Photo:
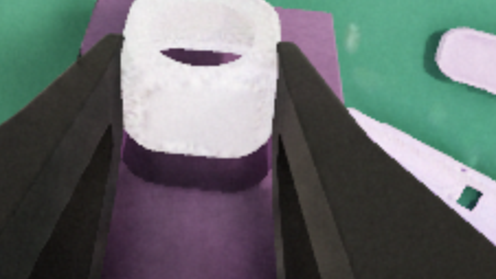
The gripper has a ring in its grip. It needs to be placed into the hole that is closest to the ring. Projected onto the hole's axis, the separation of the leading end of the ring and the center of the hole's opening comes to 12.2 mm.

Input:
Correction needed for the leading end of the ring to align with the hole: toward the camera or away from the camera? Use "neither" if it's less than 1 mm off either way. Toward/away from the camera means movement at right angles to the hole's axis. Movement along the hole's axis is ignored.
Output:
away
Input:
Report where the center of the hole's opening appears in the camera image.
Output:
(198, 124)
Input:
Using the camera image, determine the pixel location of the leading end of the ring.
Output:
(199, 95)
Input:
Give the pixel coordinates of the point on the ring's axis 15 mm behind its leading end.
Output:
(202, 31)
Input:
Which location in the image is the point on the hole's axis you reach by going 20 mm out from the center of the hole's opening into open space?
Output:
(204, 47)
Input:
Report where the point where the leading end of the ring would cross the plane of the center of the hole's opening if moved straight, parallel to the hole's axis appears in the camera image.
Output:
(195, 141)
